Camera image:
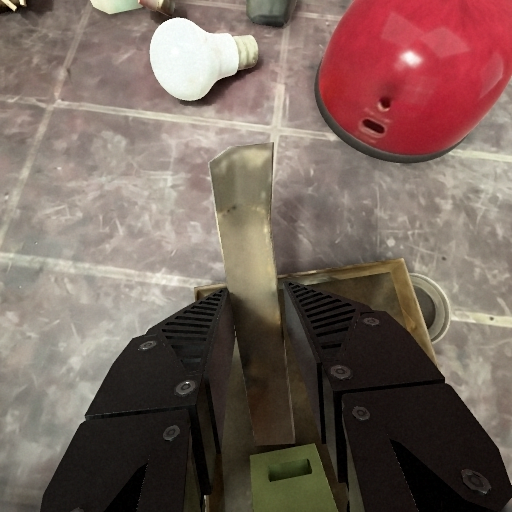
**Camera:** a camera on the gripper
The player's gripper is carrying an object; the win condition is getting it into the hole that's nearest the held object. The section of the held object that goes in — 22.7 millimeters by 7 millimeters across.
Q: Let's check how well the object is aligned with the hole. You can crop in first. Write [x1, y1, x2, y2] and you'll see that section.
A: [170, 242, 440, 512]
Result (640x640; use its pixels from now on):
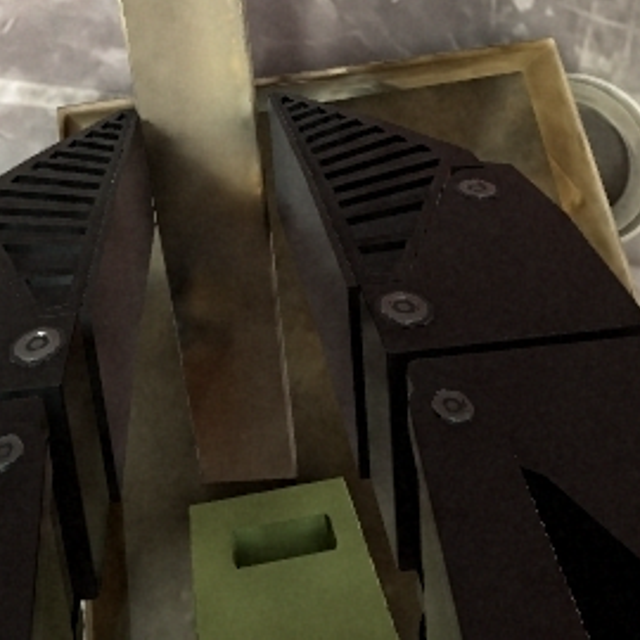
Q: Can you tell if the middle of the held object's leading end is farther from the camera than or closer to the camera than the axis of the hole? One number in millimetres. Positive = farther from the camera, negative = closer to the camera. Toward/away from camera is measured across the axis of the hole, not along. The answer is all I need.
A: 0.5
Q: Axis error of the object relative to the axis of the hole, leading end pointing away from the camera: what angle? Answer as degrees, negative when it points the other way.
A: 0
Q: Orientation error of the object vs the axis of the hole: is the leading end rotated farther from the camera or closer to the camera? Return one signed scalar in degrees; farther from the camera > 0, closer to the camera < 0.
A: 0
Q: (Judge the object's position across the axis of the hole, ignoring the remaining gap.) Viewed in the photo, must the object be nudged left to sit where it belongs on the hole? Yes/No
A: No
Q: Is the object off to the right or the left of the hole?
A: It's off to the left.
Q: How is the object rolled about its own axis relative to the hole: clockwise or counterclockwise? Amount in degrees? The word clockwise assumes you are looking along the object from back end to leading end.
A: 11 deg clockwise
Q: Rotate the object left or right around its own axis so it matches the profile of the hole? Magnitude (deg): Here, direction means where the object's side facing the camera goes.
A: 11 deg right
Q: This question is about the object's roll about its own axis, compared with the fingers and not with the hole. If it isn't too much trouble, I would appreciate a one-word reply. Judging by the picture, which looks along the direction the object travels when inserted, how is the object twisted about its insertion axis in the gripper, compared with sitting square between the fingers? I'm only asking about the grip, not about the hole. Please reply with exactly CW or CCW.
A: CW
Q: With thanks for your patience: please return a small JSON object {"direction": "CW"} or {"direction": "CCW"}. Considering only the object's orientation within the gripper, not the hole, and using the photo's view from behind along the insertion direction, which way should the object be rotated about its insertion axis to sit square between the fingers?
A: {"direction": "CCW"}
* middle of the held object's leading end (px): [249, 471]
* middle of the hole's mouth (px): [282, 539]
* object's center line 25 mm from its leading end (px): [236, 377]
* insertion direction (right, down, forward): [0.13, 0.98, 0.18]
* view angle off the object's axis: 44 deg
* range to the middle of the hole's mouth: 18.8 cm
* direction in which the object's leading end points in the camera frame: [0.13, 0.98, 0.18]
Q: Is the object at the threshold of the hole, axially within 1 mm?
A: no
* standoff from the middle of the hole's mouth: 19.6 mm
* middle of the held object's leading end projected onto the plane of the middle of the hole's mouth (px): [259, 540]
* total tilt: 0 deg
